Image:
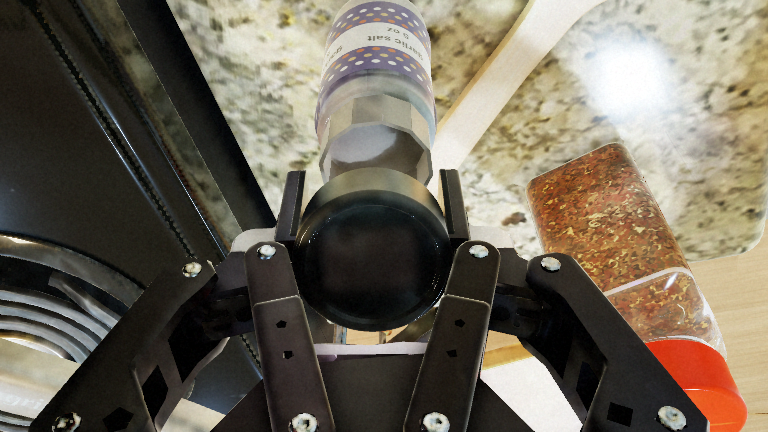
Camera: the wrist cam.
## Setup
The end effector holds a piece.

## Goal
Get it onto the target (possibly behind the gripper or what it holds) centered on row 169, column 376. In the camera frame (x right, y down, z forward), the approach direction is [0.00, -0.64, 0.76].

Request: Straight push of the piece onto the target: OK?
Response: No. Swing the piece's rear end 17° away from the camera, pivoting on its leading end. Move the piece 2 mm toward the camera. Then slide it straight on.
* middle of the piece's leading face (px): (374,234)
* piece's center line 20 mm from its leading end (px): (373,264)
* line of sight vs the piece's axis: 25°
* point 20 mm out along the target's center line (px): (375,206)
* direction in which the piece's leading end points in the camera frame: [0.00, -0.40, 0.92]
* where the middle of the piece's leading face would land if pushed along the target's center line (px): (375,175)
